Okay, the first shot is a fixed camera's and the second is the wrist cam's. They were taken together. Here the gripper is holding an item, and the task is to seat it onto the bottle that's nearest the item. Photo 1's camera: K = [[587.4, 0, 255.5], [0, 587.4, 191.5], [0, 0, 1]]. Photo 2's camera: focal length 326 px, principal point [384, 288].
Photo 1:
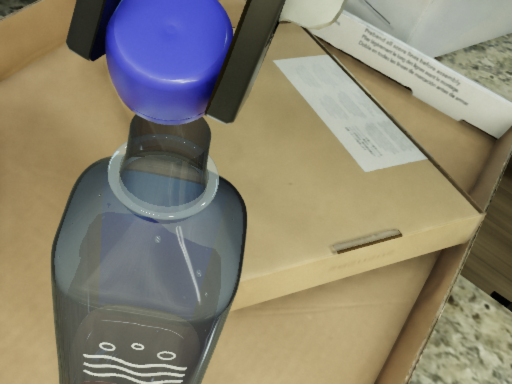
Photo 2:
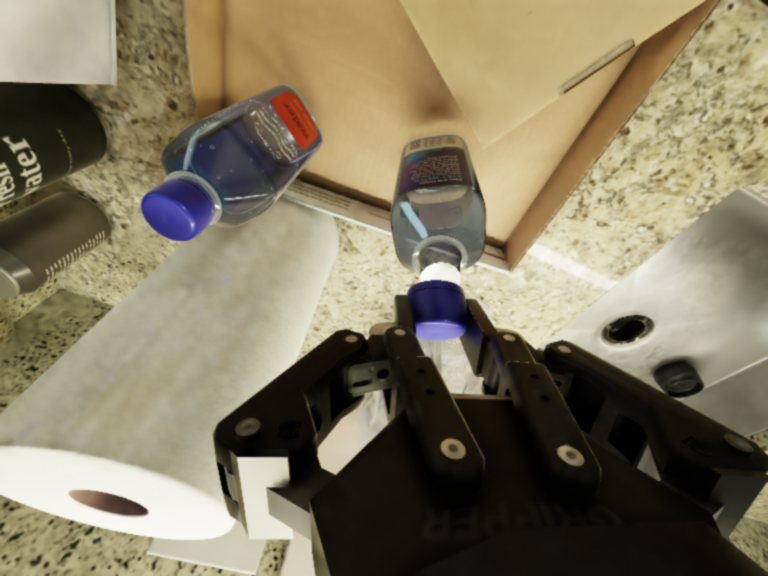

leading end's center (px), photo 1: [170, 74]
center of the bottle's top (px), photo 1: [171, 130]
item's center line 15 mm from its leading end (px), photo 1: [170, 45]
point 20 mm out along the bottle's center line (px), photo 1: [180, 75]
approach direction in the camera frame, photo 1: [-0.22, 0.62, 0.75]
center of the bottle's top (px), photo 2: [440, 279]
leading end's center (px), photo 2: [435, 292]
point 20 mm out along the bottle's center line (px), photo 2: [441, 303]
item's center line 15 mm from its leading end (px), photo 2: [435, 319]
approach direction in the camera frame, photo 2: [0.10, -0.64, 0.76]
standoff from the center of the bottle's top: 16.0 mm
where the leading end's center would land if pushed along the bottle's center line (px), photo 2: [434, 273]
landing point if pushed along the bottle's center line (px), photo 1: [163, 118]
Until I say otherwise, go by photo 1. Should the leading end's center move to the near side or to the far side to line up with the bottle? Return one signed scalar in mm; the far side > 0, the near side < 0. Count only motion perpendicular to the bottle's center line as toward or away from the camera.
-4.3
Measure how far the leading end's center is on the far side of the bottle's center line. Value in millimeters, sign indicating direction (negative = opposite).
4.3
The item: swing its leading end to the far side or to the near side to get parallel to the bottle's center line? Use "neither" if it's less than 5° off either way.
near side
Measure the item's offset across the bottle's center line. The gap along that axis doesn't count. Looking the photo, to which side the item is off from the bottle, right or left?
Left
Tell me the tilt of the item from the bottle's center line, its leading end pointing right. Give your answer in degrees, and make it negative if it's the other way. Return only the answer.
3
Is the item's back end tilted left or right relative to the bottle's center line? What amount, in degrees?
3° left
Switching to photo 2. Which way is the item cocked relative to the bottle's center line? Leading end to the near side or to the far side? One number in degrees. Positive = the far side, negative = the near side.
-23
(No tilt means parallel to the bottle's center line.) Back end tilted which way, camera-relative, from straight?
Away from the camera.
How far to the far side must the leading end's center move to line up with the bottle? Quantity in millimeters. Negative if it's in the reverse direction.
4.0
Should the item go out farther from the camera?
Yes
